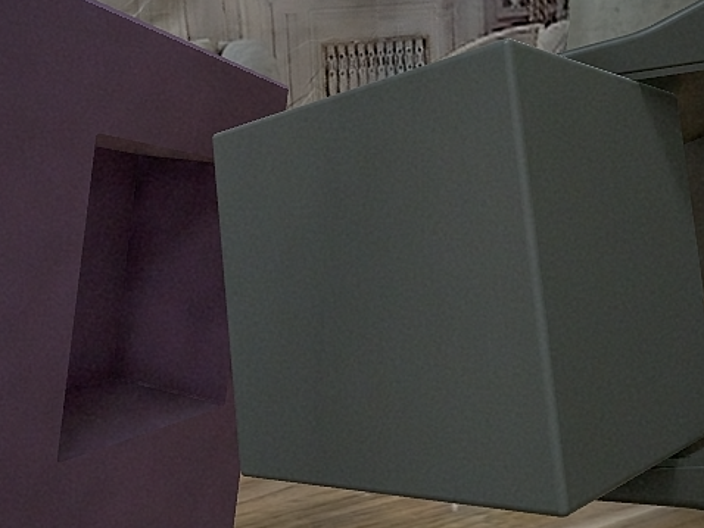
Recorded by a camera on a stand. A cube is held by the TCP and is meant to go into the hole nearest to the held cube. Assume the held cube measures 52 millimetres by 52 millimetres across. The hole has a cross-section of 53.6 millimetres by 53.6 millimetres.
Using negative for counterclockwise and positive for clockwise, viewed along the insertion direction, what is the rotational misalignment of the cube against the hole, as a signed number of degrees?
-2°

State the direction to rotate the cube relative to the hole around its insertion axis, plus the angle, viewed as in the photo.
clockwise, 2°

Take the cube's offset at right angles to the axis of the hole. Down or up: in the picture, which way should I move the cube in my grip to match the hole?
down

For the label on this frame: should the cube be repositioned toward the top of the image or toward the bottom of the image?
Bottom

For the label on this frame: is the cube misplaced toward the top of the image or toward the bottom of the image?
Top

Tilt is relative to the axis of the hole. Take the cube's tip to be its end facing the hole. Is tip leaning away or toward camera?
away

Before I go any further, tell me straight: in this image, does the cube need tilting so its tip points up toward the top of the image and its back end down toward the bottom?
Yes

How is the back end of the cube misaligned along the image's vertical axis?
Tilted up

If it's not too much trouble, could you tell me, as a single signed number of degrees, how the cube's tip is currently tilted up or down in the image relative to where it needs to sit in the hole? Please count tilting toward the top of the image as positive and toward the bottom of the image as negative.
-11°
